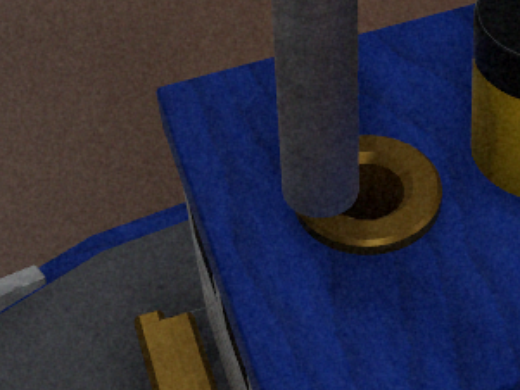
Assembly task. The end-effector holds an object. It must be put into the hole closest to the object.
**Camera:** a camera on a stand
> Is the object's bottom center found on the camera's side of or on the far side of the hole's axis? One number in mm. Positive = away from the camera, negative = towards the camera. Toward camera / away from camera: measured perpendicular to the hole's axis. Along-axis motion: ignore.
-8.1
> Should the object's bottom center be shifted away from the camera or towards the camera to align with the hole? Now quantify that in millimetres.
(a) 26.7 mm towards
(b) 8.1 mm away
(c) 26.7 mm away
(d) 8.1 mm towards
b
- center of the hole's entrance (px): [366, 185]
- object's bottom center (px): [320, 200]
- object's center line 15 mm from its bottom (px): [317, 98]
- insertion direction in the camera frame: [0.12, 0.76, 0.64]
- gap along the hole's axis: 7.0 mm
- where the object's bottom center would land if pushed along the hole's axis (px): [324, 242]
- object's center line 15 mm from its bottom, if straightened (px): [311, 98]
